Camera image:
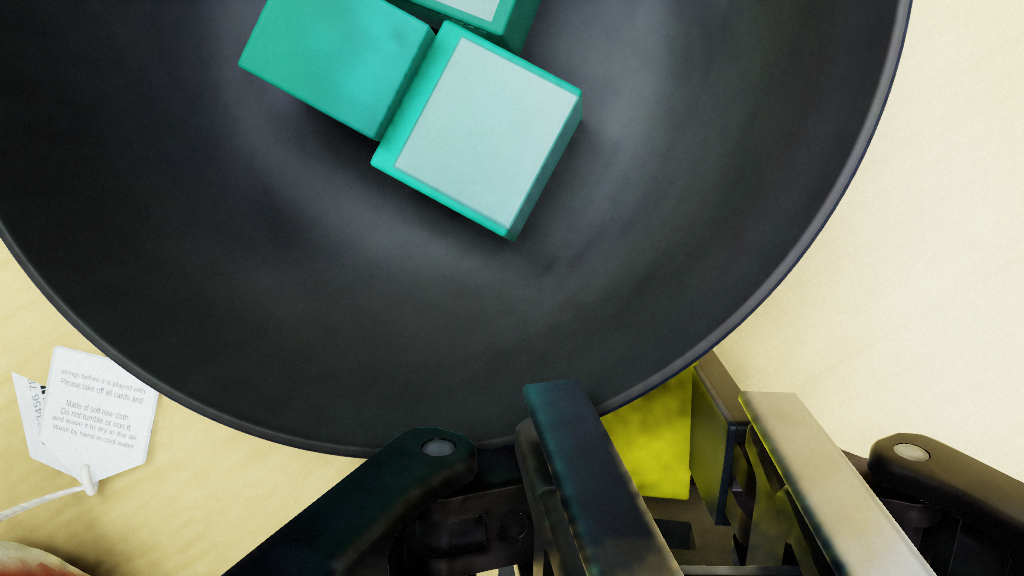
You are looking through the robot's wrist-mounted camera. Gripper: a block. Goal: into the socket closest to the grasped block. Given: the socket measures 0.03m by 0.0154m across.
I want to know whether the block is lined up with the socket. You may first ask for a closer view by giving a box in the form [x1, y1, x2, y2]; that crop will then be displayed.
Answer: [520, 266, 830, 576]
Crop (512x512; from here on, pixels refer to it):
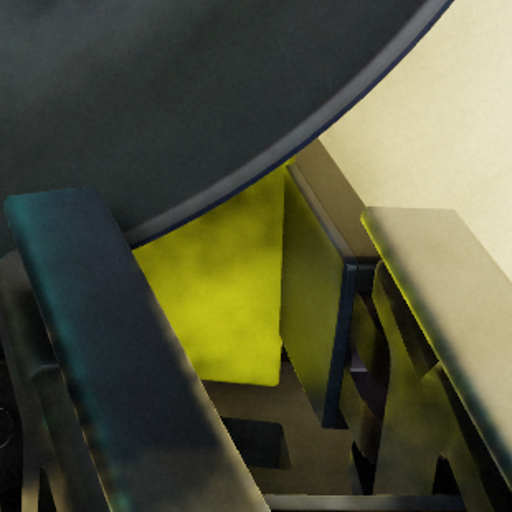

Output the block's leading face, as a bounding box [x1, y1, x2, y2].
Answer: [67, 336, 279, 389]

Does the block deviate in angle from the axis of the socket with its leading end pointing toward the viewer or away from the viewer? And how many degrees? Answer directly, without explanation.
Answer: Away, 1°

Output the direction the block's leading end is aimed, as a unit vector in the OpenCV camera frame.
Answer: [-0.05, 0.99, 0.10]

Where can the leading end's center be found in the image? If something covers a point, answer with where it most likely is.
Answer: (171, 361)

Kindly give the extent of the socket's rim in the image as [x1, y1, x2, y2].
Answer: [47, 399, 292, 470]

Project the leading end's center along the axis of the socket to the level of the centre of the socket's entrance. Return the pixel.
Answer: (168, 415)

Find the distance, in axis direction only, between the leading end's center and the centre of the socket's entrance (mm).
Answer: 7.4 mm

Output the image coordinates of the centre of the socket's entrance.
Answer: (168, 433)

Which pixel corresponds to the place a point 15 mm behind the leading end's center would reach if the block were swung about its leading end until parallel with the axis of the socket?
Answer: (179, 251)

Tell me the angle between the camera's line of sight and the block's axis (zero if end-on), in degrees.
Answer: 70°

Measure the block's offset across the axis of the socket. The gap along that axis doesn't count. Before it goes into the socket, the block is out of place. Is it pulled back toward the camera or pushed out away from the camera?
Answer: Pushed out

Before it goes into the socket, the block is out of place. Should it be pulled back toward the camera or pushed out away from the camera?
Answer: Pulled back

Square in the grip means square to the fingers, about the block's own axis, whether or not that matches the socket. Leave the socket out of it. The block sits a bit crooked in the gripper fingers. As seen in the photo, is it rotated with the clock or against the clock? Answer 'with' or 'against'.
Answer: with

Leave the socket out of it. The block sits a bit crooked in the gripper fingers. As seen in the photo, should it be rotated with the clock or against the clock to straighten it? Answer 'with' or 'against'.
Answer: against
